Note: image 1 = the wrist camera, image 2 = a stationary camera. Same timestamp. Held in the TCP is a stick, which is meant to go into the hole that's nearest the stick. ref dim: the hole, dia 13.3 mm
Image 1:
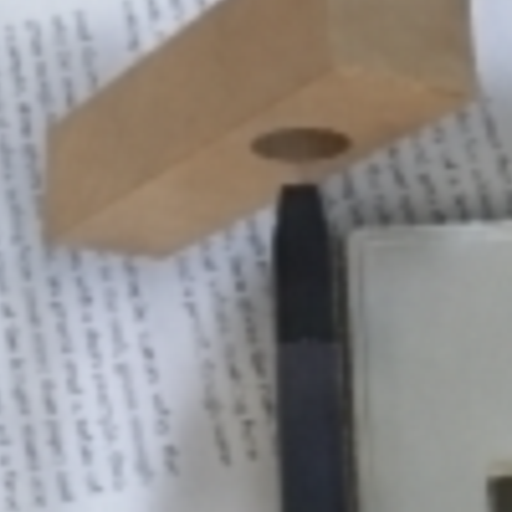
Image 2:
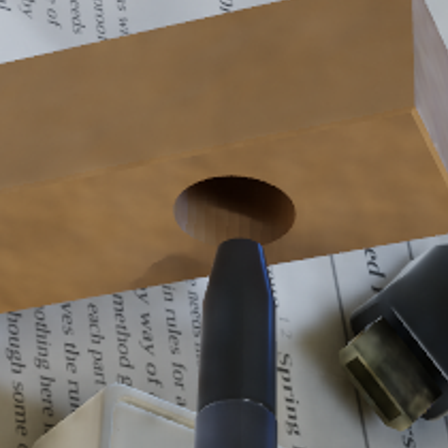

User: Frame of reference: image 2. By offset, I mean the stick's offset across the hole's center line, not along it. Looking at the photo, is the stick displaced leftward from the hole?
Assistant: No
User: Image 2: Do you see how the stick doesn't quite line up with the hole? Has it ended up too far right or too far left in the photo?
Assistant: It's ended up too far right.
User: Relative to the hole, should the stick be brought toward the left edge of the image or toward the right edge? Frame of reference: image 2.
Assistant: It should be brought toward the left edge.
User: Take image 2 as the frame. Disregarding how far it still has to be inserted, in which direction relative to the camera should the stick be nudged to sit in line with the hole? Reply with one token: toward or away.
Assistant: away
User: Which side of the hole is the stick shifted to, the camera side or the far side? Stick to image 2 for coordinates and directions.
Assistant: The camera side, 1.9 mm.
